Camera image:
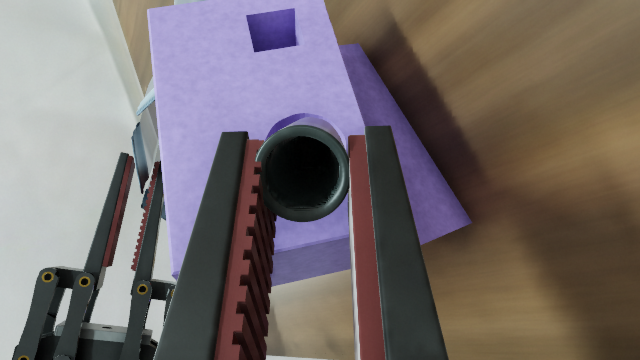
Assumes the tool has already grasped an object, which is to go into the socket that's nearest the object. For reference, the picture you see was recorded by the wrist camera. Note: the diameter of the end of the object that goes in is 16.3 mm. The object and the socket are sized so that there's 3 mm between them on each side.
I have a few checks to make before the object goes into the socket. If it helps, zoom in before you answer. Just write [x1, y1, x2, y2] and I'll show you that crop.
[170, 0, 480, 310]
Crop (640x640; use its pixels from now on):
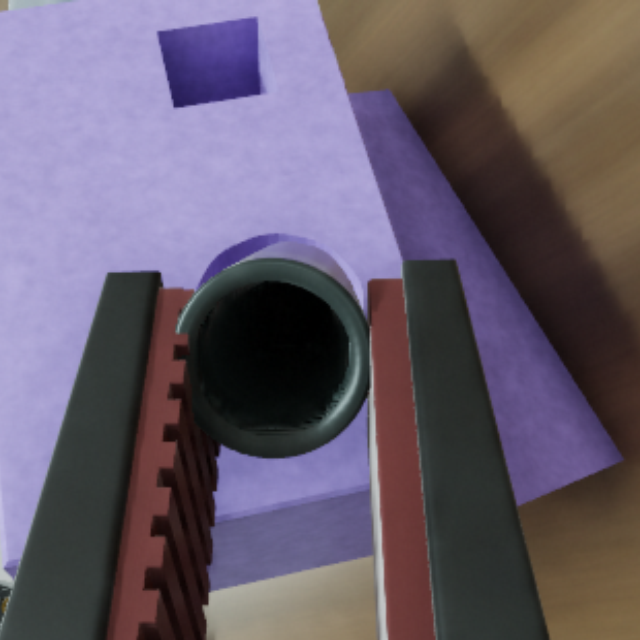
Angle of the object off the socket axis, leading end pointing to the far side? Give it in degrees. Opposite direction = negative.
38
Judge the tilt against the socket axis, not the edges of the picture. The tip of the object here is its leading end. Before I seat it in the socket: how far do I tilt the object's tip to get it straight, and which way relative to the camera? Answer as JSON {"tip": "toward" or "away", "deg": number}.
{"tip": "toward", "deg": 38}
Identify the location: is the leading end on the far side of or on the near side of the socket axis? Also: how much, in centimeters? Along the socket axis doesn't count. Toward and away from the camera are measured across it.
0.52 cm to the near side
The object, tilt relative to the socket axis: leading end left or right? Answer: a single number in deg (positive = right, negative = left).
3
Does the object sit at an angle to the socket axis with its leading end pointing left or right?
Right
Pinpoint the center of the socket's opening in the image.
(279, 303)
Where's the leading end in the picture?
(291, 304)
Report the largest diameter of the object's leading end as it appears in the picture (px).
126
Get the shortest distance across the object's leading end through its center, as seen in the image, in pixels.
124
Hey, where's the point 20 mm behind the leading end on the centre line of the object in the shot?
(283, 329)
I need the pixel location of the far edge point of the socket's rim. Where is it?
(279, 233)
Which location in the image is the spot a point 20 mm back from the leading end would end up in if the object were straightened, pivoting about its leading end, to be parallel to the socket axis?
(292, 202)
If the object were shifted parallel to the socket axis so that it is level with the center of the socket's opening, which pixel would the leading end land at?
(291, 338)
